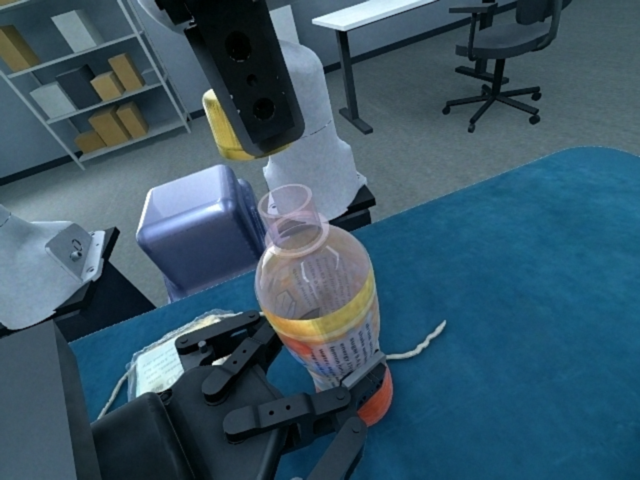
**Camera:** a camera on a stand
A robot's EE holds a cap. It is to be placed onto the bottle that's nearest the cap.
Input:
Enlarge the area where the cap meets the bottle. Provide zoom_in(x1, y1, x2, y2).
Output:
zoom_in(220, 110, 370, 260)
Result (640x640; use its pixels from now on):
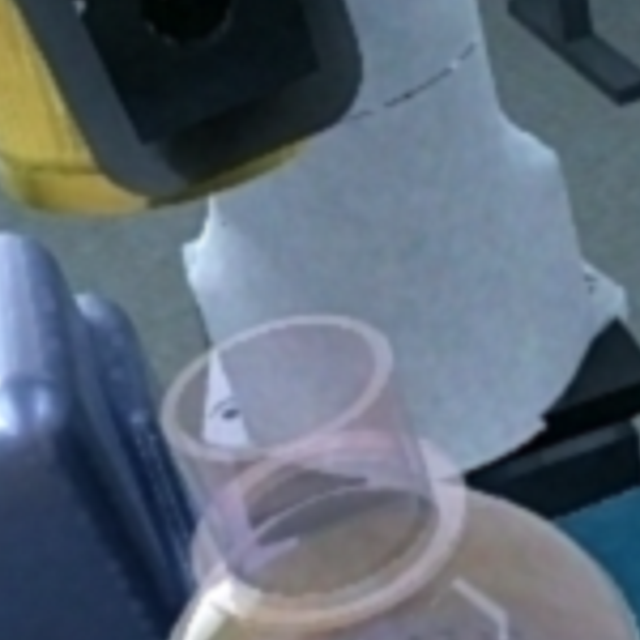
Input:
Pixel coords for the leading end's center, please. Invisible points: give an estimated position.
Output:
(162, 138)
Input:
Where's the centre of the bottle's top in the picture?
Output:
(274, 382)
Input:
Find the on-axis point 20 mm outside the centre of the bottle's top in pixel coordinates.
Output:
(210, 212)
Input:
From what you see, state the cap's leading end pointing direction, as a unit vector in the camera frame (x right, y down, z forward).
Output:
[0.13, 0.76, 0.64]
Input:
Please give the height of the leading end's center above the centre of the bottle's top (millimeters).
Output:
26.7
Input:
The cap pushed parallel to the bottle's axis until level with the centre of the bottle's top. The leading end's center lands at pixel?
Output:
(253, 371)
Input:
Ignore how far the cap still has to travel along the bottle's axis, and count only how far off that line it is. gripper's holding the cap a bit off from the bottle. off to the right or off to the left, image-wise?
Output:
to the left
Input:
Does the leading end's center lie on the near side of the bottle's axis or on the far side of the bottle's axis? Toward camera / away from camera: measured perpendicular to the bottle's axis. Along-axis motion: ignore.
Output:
Far side
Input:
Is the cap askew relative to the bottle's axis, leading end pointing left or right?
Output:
Left
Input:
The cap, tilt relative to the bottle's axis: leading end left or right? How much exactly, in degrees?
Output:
6° left
